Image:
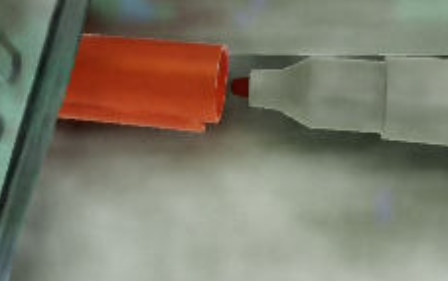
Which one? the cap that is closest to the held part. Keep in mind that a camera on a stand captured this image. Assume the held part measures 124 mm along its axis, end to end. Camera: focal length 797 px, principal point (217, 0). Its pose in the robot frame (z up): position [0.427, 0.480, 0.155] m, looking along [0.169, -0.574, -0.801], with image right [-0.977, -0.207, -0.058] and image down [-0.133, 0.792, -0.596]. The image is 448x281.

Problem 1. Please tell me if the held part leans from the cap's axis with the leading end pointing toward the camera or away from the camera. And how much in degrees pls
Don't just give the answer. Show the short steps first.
If it were straight, the held part would be seen about 83° from end-on
It's seen about 83° from end-on
Its rear end leans 83 - 83 = 0°
=> 0 degrees

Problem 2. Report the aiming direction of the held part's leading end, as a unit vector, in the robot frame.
[1.00, 0.07, -0.03]

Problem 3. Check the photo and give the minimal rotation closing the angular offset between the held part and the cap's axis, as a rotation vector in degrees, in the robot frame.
[0, -1, -1]
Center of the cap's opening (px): (221, 83)
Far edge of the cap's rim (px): (225, 83)
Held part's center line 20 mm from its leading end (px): (331, 93)
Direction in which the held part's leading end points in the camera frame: [-0.99, -0.06, 0.15]
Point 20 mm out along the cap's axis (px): (319, 92)
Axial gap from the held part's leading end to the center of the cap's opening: 2.2 mm
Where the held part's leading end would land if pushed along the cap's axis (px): (219, 85)
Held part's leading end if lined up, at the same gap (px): (231, 84)
